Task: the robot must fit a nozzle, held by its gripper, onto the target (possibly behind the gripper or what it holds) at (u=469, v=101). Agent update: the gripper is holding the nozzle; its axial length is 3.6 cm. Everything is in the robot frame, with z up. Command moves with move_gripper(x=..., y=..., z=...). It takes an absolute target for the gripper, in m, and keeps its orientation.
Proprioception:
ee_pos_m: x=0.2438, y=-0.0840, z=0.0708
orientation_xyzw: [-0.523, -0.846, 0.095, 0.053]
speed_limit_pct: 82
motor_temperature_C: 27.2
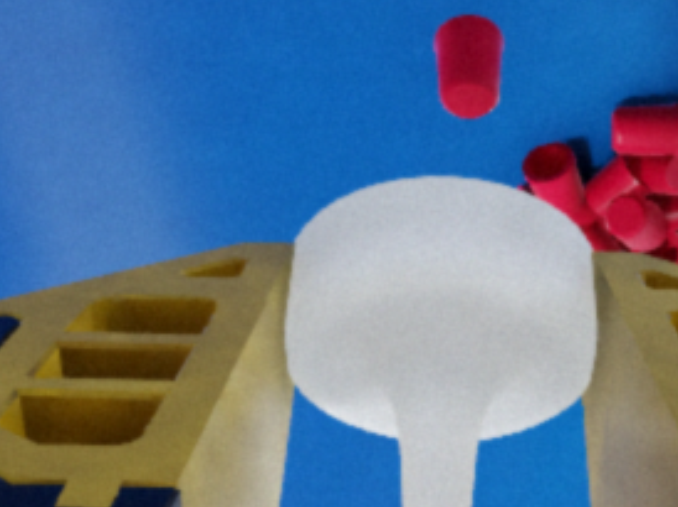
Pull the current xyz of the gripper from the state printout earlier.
x=0.2438, y=-0.0840, z=0.0708
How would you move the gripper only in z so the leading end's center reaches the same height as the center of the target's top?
move_gripper(x=0.2438, y=-0.0840, z=0.0417)
